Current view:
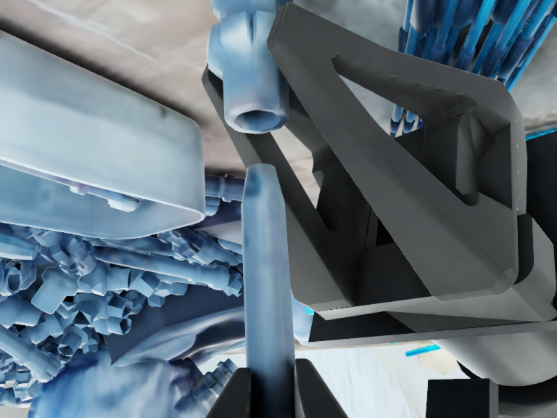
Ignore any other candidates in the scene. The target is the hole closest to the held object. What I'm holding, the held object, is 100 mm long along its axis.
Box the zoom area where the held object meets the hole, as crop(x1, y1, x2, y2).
crop(90, 40, 370, 320)
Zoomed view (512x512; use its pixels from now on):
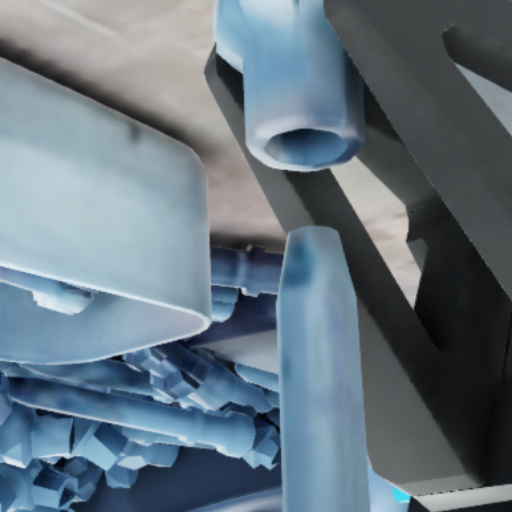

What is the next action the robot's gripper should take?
Shift the held object 7.0 mm to the near side. Then guide it straight in.
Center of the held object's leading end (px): (312,235)
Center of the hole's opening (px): (306,147)
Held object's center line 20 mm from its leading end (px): (320,383)

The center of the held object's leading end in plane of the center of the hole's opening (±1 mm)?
No
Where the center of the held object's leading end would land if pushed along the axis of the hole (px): (309,170)
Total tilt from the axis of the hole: 0 degrees
